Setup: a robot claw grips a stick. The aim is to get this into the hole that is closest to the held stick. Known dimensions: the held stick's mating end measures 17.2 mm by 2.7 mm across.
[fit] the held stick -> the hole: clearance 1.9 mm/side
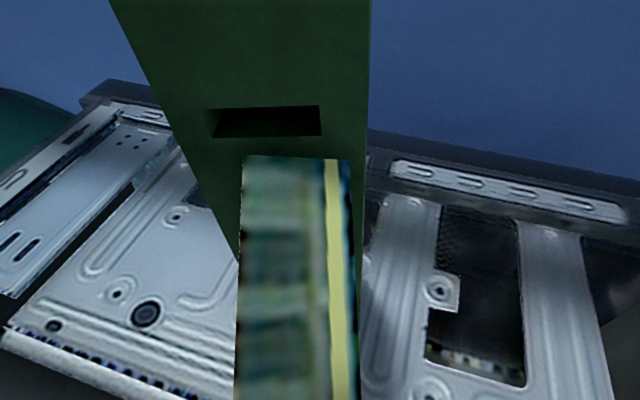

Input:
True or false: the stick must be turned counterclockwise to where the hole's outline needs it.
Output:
True
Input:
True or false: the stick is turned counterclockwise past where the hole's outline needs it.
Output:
False
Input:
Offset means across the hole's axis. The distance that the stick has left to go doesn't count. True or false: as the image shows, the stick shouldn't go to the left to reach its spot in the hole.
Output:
False
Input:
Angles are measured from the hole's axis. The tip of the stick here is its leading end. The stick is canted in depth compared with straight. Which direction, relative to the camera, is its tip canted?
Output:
Toward the camera
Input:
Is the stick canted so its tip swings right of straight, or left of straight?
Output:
Left
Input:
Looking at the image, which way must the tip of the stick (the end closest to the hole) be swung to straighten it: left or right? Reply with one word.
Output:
right
